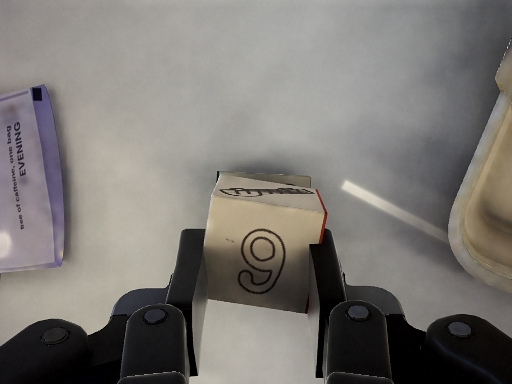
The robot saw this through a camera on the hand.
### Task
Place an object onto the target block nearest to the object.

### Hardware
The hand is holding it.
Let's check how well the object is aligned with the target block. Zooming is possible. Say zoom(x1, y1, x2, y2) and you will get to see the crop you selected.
zoom(190, 130, 360, 300)
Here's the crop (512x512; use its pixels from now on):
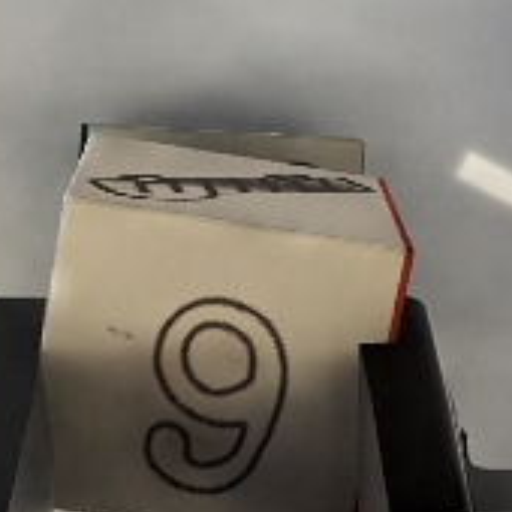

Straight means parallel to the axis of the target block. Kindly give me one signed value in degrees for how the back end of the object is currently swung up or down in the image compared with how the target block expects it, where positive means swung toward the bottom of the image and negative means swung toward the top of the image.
+11°

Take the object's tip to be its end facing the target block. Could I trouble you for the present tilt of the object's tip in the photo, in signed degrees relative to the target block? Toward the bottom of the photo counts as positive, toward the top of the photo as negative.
-11°

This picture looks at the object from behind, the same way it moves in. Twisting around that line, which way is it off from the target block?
Clockwise.

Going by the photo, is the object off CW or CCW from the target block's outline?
It's off 6° CW.

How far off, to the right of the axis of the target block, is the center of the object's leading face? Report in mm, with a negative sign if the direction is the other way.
0.1

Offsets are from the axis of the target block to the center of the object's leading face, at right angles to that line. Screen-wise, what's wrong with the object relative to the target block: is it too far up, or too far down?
It's too far down on the screen.

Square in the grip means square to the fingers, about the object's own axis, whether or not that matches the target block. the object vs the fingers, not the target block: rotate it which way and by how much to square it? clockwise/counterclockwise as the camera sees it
counterclockwise, 10°
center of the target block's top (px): (214, 265)
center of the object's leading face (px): (213, 288)
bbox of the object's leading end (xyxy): [48, 131, 384, 440]
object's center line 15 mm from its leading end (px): (215, 330)
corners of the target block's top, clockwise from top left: (79, 120), (366, 138), (349, 410), (63, 392)
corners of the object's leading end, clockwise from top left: (88, 131), (384, 178), (334, 440), (48, 395)
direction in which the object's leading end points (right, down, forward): [0.00, -0.21, 0.98]
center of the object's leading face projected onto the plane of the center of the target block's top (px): (215, 282)
